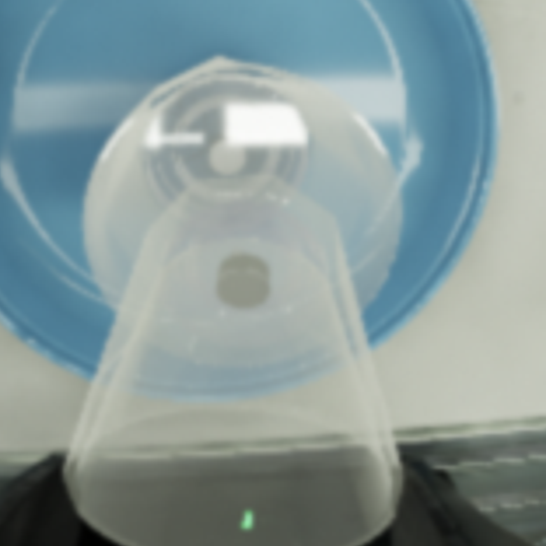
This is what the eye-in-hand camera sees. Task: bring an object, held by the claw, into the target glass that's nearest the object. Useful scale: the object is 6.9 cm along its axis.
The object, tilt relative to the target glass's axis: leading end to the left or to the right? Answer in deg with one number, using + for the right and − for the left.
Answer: +11

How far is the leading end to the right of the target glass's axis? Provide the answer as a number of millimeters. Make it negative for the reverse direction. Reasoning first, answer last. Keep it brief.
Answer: Leading end at (245, 247), target glass at (245, 228)
Gap along the axis ≈ 11.2 mm
Pushed straight in, it lands at (241, 230)
Its miss has a component of 4.1 px to the left
Scale that way ≈ 3.97 px/mm
Offset = 4.1 / 3.97 = 1.0 mm
=> -1.0

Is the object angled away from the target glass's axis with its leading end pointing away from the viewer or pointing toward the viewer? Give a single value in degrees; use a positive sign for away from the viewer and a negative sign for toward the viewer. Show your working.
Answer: Leading end at (245, 247)
50 mm back along its center line: (236, 419)
If it were straight, that would be at (269, 352)
The difference has a component of 67.9 px away from the viewer
At about 4.42 px/mm, that's 67.9 / 4.42 = 15.4 mm
Its rear end leans asin(15.4 / 50) = 18° that way, so its leading end points toward the viewer
=> -18

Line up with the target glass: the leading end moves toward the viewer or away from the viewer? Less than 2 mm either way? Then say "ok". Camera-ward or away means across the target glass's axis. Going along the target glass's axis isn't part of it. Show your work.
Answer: Leading end at (245, 247), target glass at (245, 228)
Gap along the axis ≈ 11.2 mm
Pushed straight in, it lands at (241, 230)
Its miss has a component of 1.1 px away from the viewer
Scale that way ≈ 3.68 px/mm
Offset = 1.1 / 3.68 = 0.3 mm
=> ok
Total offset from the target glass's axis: 1.1 mm
